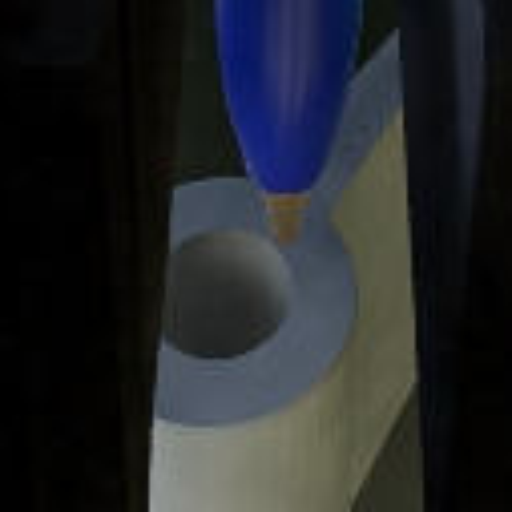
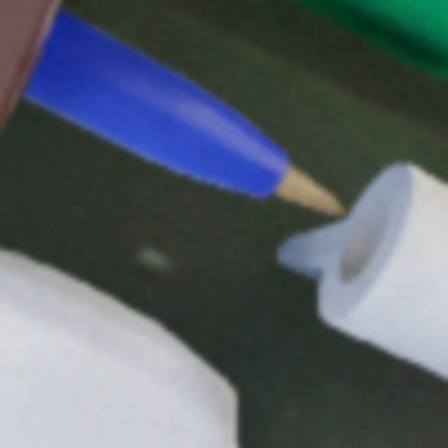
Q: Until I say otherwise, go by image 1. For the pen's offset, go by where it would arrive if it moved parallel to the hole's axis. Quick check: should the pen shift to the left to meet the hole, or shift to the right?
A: It should shift to the left.
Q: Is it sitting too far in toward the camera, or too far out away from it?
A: Too far out away from it
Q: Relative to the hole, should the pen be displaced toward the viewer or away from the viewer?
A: Toward the viewer
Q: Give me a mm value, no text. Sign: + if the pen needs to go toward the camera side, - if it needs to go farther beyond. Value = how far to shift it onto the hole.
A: 1.4
